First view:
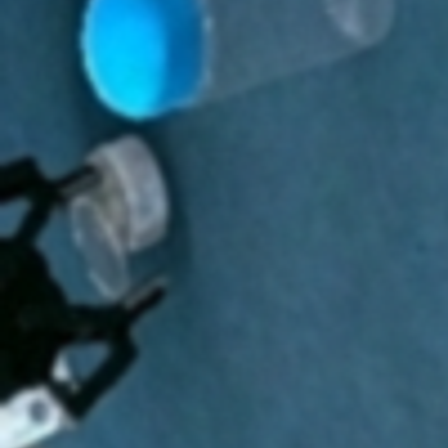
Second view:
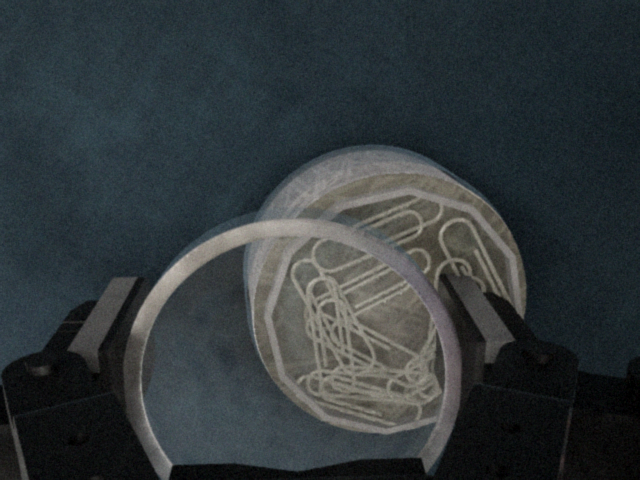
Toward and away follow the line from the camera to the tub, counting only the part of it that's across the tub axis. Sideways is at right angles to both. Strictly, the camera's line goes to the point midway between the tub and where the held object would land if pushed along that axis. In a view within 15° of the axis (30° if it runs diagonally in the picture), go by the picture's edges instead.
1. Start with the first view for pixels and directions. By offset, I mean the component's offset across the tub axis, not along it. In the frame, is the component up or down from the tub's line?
It's down from the line in the frame.

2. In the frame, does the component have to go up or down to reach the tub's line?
It has to go up in the frame.

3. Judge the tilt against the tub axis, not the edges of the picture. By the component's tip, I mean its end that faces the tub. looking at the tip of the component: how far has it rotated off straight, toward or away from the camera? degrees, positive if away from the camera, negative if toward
-2°

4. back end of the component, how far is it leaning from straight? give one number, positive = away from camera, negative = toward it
+2°

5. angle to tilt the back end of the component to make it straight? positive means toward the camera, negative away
+2°

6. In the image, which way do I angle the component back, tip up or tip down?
Tip down

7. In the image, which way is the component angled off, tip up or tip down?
Tip up

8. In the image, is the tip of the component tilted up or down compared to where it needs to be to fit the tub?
up

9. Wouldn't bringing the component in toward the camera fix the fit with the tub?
No

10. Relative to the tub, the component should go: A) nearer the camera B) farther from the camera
B
